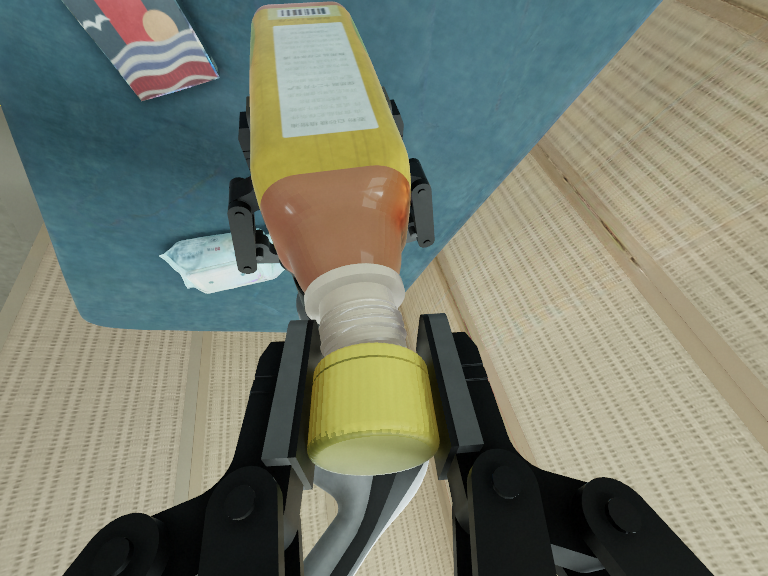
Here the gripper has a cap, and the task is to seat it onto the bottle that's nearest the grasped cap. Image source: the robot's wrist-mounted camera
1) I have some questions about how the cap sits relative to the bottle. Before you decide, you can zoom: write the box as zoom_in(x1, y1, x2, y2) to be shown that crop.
zoom_in(260, 290, 500, 530)
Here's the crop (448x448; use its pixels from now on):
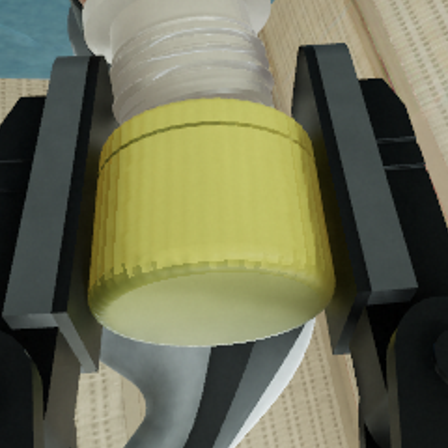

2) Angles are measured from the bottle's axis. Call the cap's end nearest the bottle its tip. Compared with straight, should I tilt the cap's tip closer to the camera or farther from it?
Closer to the camera.

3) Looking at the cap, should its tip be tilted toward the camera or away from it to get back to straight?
toward

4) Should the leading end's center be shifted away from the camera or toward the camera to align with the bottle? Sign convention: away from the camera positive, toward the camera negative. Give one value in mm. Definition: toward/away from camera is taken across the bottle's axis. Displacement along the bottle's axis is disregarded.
6

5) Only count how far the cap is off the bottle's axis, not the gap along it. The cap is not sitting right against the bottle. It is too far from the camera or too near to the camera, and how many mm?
Too near to the camera, by 6 mm.

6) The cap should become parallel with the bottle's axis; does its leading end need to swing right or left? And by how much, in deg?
Left, 8°
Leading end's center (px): [207, 156]
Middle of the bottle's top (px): [199, 123]
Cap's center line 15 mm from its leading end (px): [211, 260]
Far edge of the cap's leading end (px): [213, 204]
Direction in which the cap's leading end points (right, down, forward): [-0.07, -0.71, 0.70]
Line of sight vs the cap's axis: 60°
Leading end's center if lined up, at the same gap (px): [208, 168]
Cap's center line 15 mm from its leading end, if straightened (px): [228, 264]
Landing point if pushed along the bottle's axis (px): [197, 109]
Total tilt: 15°
